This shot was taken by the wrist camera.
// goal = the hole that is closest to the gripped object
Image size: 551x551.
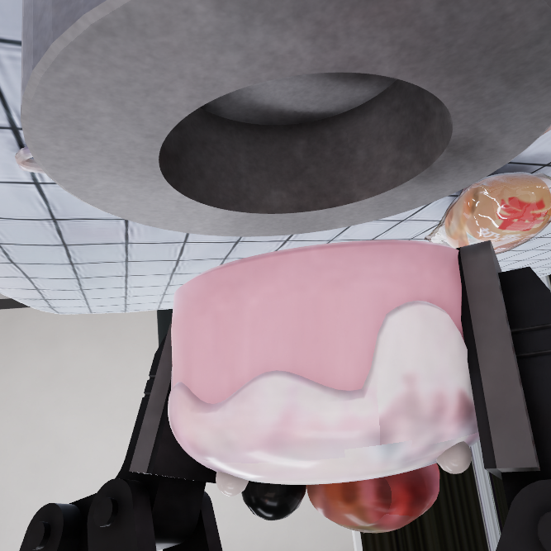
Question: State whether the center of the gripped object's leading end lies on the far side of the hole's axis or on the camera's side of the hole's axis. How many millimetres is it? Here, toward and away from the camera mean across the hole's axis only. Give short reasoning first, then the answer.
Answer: Leading end at (323, 278), hole at (307, 163)
Gap along the axis ≈ 29.3 mm
Pushed straight in, it lands at (307, 157)
Its miss has a component of 6.3 px towards the camera
Scale that way ≈ 1.86 px/mm
Offset = 6.3 / 1.86 = 3.4 mm
Answer: camera's side, 3.4 mm
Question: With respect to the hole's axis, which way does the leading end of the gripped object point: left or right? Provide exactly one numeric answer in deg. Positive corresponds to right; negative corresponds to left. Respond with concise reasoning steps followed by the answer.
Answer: Leading end at (323, 278)
50 mm back along its center line: (352, 524)
If it were straight, that would be at (356, 523)
The difference has a component of 4.1 px left
At about 5.05 px/mm, that's 4.1 / 5.05 = 0.8 mm
Its rear end leans asin(0.8 / 50) = 1° that way, so its leading end points right
Answer: 1
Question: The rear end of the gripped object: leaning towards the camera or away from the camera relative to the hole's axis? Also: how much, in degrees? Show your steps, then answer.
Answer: Leading end at (323, 278)
50 mm back along its center line: (352, 524)
If it were straight, that would be at (356, 523)
The difference has a component of 0.5 px towards the camera
At about 1.75 px/mm, that's 0.5 / 1.75 = 0.3 mm
Its rear end leans asin(0.3 / 50) = 0° that way
Answer: 0°
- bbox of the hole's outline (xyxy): [158, 73, 452, 213]
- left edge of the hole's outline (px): (168, 183)
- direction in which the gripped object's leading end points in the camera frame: [-0.11, -0.97, 0.22]
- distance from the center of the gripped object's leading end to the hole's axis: 3.4 mm
